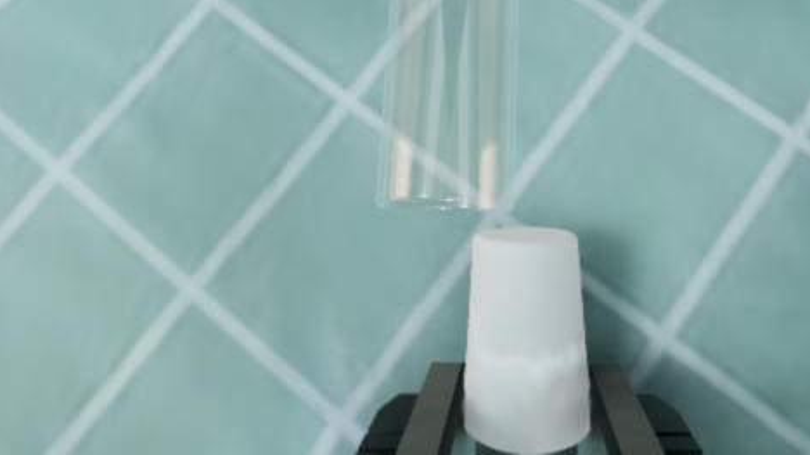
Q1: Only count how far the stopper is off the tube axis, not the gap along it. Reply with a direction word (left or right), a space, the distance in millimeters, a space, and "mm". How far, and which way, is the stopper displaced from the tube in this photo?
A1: right 11.9 mm
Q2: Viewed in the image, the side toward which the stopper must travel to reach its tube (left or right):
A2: Left
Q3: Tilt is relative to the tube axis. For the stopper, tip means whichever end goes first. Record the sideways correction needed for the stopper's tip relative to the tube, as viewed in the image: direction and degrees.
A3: Right, 2°
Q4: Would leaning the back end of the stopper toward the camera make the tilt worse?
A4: No
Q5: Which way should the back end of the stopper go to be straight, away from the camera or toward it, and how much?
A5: Toward the camera, 10 degrees.
